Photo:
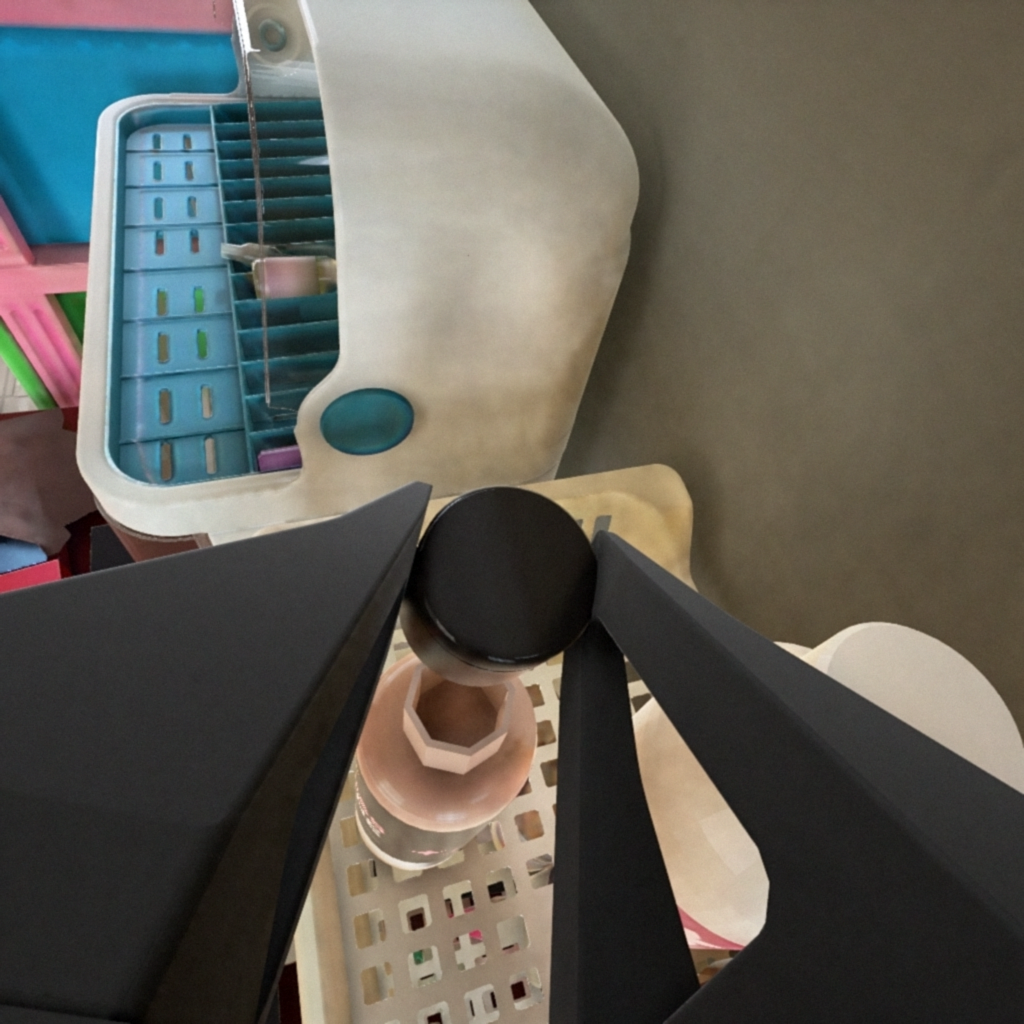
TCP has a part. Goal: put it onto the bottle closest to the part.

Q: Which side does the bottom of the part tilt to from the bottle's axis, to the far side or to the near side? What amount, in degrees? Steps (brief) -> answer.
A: Bottom at (479, 604)
10 mm back along its center line: (491, 587)
If it were straight, that would be at (486, 576)
The difference has a component of 9.7 px to the near side
At about 5.86 px/mm, that's 9.7 / 5.86 = 1.7 mm
Its tail end leans asin(1.7 / 10) = 10° that way, so its bottom points to the far side
=> Far side, 10 degrees
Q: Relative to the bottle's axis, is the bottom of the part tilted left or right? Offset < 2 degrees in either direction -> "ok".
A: Left
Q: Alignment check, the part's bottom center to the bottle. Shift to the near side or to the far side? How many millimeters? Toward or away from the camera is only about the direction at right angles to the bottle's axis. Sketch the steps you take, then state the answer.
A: Bottom at (479, 604), bottle at (461, 698)
Gap along the axis ≈ 26.6 mm
Pushed straight on, it lands at (465, 661)
Its miss has a component of 36.3 px to the far side
Scale that way ≈ 4.98 px/mm
Offset = 36.3 / 4.98 = 7.3 mm
=> Near side, 7.3 mm
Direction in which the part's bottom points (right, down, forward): [-0.23, 0.38, 0.90]
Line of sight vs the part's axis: 18 degrees
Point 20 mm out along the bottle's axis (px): (470, 661)
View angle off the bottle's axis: 18 degrees
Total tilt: 12 degrees
